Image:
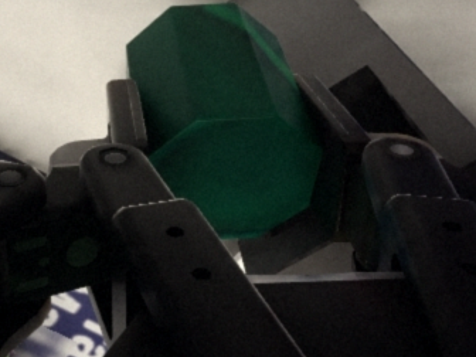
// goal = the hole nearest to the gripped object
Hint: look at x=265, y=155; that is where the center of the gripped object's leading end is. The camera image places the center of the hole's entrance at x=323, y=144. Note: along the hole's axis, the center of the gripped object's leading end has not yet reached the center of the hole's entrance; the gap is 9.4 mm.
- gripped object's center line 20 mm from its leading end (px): x=208, y=114
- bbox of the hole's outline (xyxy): [240, 63, 434, 238]
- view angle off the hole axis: 56 deg
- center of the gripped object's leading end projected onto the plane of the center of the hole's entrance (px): x=286, y=182
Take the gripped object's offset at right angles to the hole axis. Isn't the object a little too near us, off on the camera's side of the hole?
Yes
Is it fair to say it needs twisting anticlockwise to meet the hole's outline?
Yes
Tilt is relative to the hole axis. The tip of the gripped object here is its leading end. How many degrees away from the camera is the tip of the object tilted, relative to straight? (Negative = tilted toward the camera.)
11°
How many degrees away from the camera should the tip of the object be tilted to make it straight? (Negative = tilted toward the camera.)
-11°
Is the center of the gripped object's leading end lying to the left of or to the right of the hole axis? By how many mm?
12.7 mm left
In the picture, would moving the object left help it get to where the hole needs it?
No
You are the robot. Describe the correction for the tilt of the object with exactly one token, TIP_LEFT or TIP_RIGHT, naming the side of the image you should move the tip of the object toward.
TIP_LEFT
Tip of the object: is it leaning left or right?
Right.
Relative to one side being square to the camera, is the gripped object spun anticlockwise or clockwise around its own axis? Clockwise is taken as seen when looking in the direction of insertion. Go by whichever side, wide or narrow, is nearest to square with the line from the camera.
clockwise
